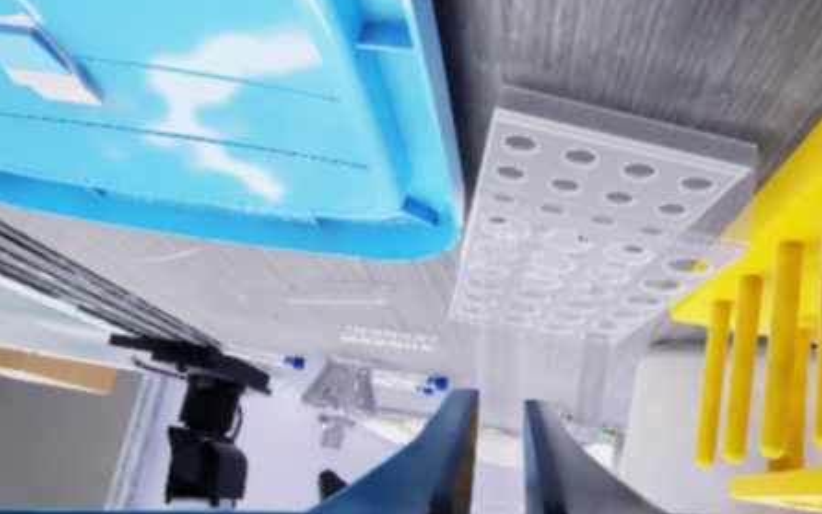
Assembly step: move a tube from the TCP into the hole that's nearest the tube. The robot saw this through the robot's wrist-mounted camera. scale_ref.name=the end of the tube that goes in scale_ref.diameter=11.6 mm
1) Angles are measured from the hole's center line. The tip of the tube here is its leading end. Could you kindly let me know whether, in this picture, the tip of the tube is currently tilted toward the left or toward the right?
The tip is tilted toward the left.
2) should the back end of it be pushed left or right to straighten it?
left
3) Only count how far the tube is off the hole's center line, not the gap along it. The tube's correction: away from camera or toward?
Away from the camera.
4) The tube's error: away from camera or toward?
Toward the camera.
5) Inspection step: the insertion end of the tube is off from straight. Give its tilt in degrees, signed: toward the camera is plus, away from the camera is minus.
-16°
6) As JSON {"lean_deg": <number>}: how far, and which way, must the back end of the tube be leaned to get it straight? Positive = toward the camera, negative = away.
{"lean_deg": -16}
